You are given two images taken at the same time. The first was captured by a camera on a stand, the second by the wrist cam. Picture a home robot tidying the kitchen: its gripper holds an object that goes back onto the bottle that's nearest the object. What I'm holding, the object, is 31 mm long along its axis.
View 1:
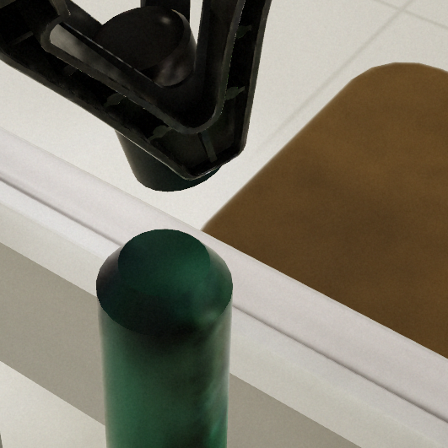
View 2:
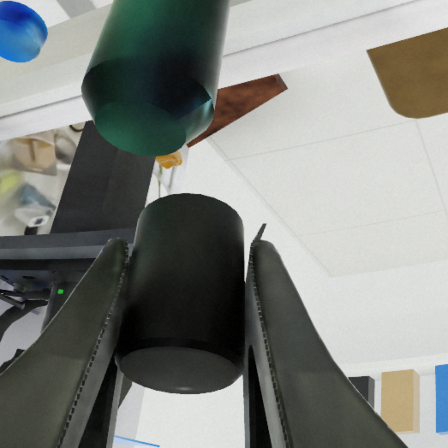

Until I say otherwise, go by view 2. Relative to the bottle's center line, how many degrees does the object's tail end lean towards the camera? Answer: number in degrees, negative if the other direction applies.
15

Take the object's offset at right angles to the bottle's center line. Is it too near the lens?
No

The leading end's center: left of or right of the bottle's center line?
Right

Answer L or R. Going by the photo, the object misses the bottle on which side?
R

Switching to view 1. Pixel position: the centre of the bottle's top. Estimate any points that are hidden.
(163, 262)

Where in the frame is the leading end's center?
(180, 153)

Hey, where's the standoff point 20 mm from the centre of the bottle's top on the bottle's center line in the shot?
(163, 191)

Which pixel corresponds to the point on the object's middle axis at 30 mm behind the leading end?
(137, 44)

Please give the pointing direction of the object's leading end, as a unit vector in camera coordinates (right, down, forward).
[0.29, 0.66, 0.69]

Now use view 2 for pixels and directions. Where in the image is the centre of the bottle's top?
(139, 130)

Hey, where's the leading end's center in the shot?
(190, 229)

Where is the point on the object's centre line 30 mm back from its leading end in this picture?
(179, 365)

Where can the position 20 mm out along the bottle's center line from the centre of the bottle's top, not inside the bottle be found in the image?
(117, 217)

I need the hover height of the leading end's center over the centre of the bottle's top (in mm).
16 mm

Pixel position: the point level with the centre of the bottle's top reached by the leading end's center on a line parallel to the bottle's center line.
(201, 163)

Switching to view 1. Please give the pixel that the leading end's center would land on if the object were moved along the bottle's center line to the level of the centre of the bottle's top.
(180, 208)
